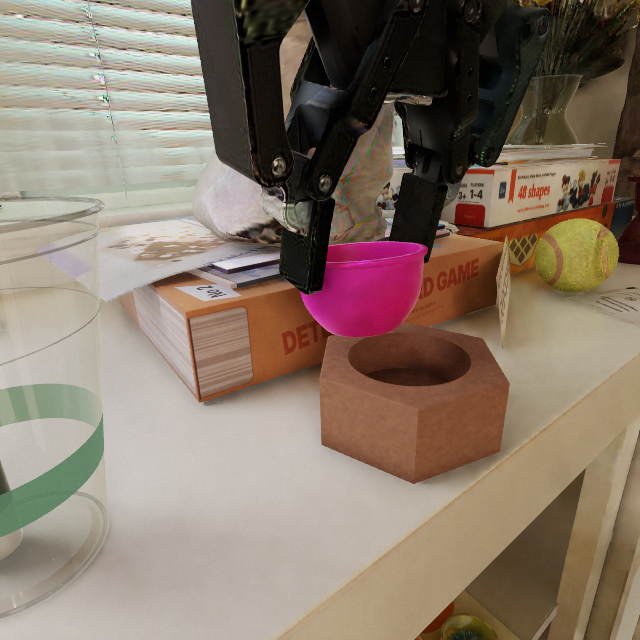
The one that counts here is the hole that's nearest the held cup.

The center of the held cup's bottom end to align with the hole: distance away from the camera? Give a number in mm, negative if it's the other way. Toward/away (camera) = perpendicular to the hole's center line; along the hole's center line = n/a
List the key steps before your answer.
Bottom at (362,325), hole at (407,356)
Gap along the axis ≈ 14.2 mm
Pushed straight in, it lands at (362,353)
Its miss has a component of 0.7 px away from the camera
Scale that way ≈ 0.93 px/mm
Offset = 0.7 / 0.93 = 0.8 mm
So: -0.8

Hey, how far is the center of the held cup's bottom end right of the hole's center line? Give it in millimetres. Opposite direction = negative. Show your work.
Bottom at (362,325), hole at (407,356)
Gap along the axis ≈ 14.2 mm
Pushed straight in, it lands at (362,353)
Its miss has a component of 45.8 px left
Scale that way ≈ 2.16 px/mm
Offset = 45.8 / 2.16 = 21.2 mm
So: -21.2

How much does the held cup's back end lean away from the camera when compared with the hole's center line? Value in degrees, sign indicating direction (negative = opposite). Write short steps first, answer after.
If it were straight, the held cup would be seen about 68° from end-on
It's seen about 72° from end-on
Its back end leans 72 - 68 = 4° away from the camera, so its bottom points towards the camera
So: +4

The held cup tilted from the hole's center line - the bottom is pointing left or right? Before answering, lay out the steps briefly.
Bottom at (362,325)
30 mm back along its center line: (358,261)
If it were straight, that would be at (362,262)
The difference has a component of 4.4 px left
At about 2.28 px/mm, that's 4.4 / 2.28 = 1.9 mm
Its back end leans asin(1.9 / 30) = 4° that way, so its bottom points right
So: Right
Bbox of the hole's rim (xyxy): [347, 332, 471, 386]
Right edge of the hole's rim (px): (470,358)
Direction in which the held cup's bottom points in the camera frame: [0.08, 0.96, 0.28]
